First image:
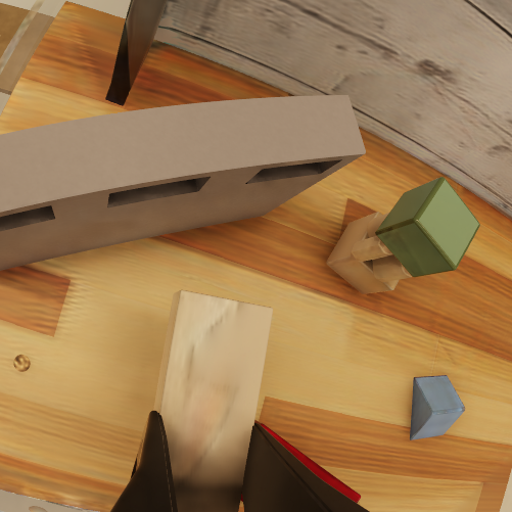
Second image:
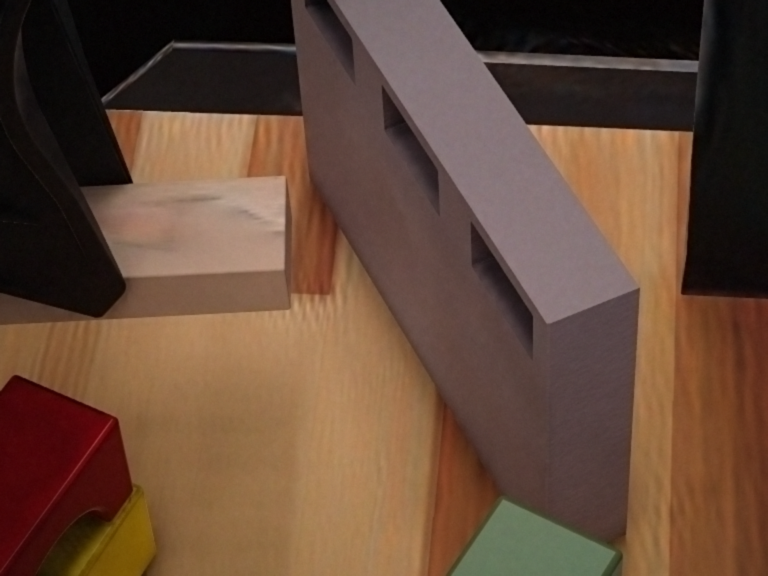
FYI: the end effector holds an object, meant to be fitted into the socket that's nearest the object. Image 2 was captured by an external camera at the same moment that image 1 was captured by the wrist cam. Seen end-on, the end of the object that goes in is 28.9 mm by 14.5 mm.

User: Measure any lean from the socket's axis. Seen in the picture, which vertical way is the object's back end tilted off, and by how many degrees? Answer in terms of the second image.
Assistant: Up, 17.7°

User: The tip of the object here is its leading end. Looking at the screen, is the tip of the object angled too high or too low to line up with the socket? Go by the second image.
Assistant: Too low

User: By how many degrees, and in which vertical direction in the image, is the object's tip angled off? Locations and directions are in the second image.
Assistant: 17.7° down

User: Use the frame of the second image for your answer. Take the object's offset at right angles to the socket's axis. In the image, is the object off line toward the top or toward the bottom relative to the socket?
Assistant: Toward the bottom

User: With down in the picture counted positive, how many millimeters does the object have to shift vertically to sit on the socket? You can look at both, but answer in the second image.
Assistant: -9.9 mm

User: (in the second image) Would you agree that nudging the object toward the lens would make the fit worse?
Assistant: Yes

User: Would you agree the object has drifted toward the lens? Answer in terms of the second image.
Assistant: Yes

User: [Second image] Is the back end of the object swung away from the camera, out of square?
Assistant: Yes

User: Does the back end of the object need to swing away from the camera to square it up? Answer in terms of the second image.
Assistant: No
